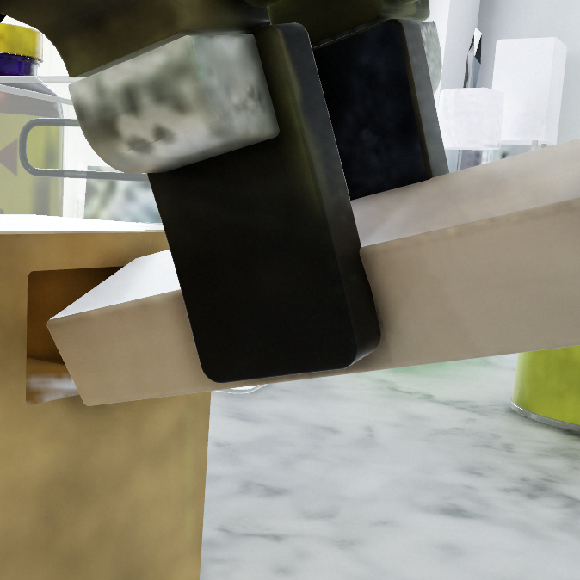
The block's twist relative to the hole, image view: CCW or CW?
CCW
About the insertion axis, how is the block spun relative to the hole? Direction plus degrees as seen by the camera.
CCW 21°
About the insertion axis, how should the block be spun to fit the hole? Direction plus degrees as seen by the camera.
CW 21°
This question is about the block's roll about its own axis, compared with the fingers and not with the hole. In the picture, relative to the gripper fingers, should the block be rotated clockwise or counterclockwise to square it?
It should be rotated clockwise.
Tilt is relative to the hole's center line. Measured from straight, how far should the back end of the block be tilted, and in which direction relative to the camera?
6°, away from the camera
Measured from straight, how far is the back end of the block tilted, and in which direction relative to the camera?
6°, toward the camera
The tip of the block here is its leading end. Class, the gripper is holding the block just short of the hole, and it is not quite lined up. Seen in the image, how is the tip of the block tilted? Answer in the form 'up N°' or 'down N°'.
down 15°
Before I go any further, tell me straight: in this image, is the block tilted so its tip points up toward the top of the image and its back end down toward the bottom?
No
